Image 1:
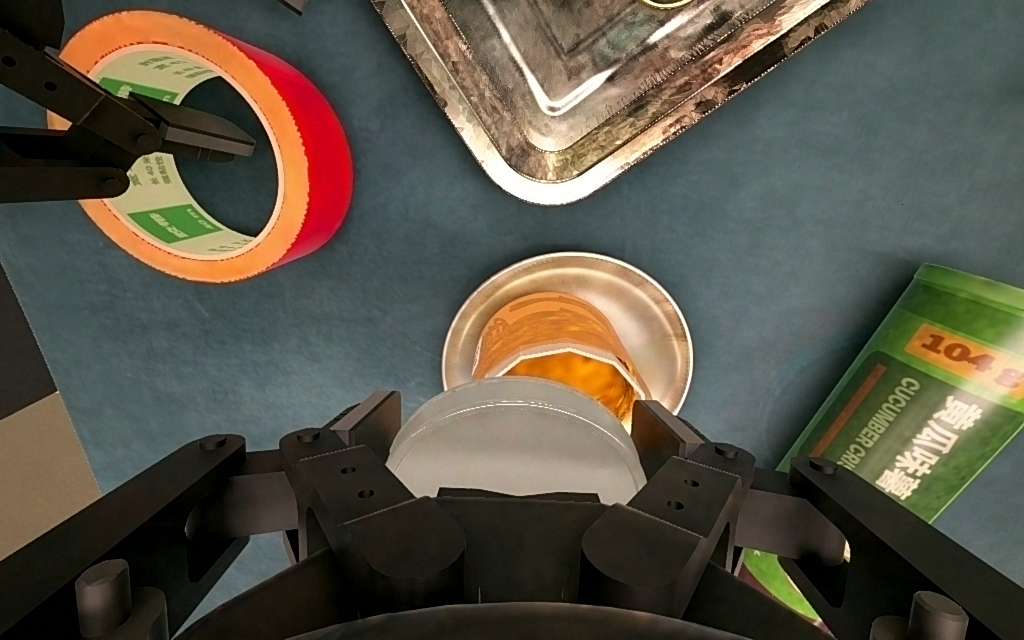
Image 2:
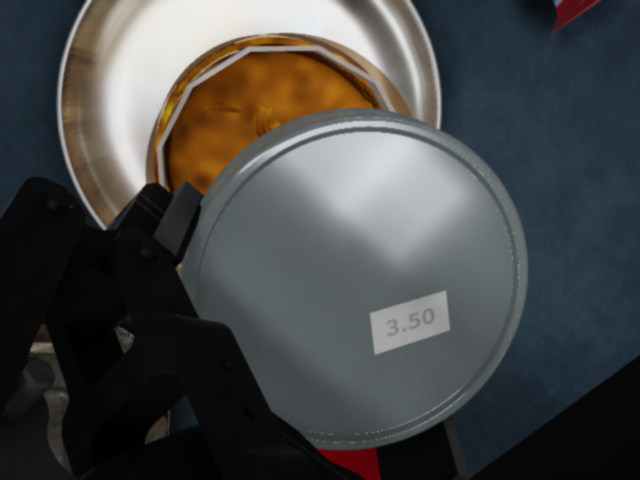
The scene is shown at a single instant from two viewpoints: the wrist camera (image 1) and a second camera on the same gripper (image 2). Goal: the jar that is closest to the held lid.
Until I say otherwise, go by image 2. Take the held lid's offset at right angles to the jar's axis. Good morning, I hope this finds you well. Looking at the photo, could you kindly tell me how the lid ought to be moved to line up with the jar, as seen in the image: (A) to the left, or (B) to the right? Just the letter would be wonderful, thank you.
A
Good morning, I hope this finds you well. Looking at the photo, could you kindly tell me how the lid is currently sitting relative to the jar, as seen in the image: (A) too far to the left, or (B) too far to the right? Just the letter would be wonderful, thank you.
B
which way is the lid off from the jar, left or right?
right
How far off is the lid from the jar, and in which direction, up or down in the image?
18.3 mm down
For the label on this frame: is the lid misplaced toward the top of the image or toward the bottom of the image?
Bottom
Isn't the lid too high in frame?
No
